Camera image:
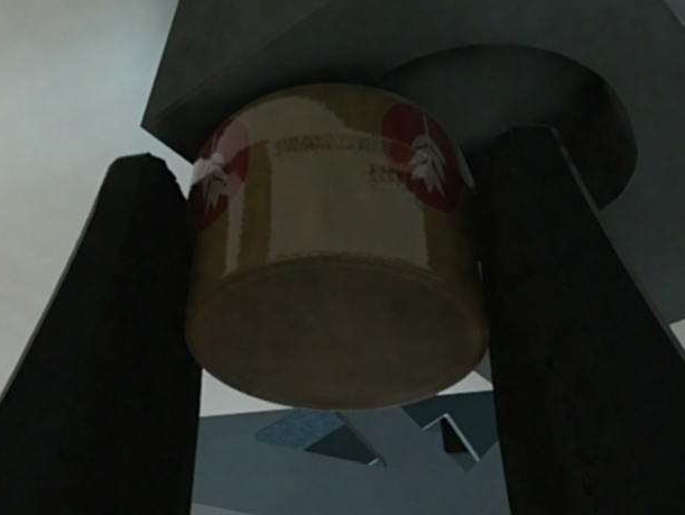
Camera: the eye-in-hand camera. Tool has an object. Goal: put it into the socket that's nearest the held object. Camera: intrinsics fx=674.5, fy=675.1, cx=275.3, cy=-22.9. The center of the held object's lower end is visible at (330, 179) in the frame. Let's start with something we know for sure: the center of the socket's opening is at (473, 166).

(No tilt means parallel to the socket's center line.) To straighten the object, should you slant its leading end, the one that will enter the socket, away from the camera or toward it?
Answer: away
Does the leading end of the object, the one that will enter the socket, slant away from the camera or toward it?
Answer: toward
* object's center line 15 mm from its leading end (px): (333, 288)
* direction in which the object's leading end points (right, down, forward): [0.04, -0.57, 0.82]
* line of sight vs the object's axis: 52°
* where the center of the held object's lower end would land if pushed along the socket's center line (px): (330, 171)
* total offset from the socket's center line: 19 mm
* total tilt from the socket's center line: 2°
